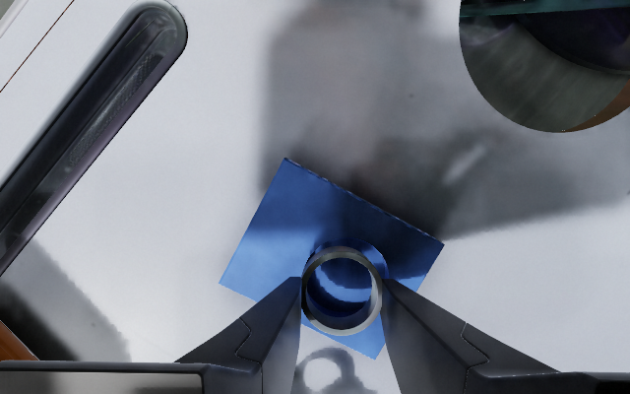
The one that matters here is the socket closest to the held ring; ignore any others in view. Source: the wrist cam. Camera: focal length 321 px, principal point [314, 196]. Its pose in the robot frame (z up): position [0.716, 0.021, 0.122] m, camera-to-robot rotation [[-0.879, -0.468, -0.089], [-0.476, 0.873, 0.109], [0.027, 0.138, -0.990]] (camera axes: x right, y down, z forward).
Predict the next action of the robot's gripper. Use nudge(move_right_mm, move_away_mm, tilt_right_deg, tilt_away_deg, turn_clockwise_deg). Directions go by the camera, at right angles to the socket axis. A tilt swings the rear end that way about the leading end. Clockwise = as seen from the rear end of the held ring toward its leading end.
nudge(2.7, 0.2, -1, 8, 0)
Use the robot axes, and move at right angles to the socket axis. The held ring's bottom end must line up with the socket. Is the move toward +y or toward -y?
-y
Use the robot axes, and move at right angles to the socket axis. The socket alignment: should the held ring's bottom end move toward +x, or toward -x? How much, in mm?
-x, 2.1 mm
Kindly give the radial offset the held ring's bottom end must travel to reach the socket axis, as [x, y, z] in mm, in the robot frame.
[-2.1, -1.8, 0.0]
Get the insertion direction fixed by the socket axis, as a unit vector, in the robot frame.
[0.00, 0.00, -1.00]
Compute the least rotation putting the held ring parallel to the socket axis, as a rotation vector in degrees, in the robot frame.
[-6, -5, 0]
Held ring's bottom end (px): [339, 284]
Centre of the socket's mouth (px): [345, 279]
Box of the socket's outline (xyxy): [302, 237, 388, 320]
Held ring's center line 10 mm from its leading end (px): [341, 293]
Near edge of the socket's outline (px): [334, 238]
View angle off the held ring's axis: 16 degrees
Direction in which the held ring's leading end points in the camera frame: [0.00, -0.01, 1.00]
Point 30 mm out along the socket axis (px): [359, 323]
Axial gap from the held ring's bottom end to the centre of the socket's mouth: 3.0 mm
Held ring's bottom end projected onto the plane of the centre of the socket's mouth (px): [338, 281]
